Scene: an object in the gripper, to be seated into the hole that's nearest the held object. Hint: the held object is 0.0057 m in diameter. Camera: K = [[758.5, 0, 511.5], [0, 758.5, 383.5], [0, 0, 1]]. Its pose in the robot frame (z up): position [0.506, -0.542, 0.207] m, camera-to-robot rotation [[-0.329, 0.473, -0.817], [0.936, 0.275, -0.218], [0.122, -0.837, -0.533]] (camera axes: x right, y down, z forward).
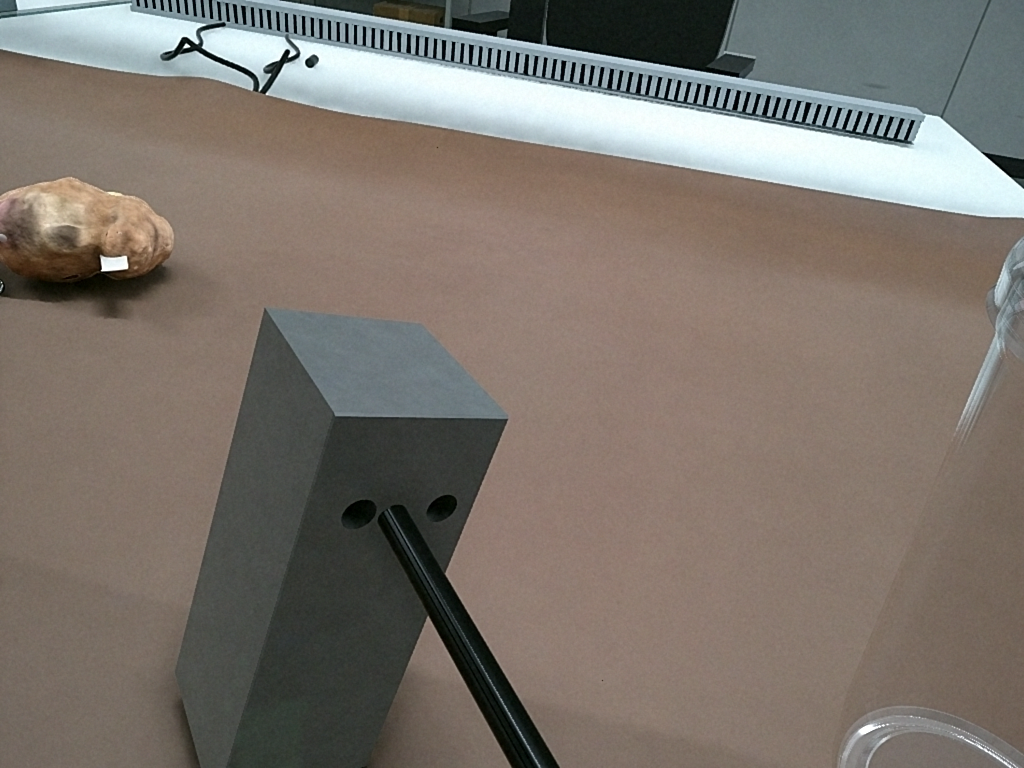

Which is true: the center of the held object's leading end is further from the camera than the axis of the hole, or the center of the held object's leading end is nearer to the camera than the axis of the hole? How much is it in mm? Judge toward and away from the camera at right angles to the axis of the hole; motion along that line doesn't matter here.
1.4 mm nearer
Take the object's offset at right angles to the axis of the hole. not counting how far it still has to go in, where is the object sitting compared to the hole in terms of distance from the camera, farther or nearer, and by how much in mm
nearer, 1.4 mm
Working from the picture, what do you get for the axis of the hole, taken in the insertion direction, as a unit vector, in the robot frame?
[-0.63, -0.77, 0.00]
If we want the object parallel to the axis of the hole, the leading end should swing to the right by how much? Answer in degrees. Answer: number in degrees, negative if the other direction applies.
-2
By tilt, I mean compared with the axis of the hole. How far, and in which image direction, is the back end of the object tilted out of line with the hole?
2° to the left
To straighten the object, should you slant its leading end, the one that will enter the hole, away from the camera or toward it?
away
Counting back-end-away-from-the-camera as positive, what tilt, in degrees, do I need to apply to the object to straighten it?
-4 degrees
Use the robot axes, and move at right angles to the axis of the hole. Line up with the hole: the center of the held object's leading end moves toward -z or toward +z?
-z
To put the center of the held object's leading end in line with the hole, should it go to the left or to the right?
Left
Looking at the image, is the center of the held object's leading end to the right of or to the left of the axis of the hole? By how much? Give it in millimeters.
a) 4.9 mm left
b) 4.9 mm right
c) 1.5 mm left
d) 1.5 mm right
b
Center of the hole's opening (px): [359, 514]
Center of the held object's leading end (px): [392, 516]
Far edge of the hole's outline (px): [365, 525]
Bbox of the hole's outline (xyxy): [341, 499, 376, 529]
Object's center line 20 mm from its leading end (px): [439, 599]
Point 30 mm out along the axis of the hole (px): [429, 632]
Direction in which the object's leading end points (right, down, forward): [-0.50, -0.58, 0.65]
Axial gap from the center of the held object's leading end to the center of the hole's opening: 6.0 mm
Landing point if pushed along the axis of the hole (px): [379, 496]
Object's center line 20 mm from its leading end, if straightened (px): [441, 593]
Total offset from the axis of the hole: 5.1 mm
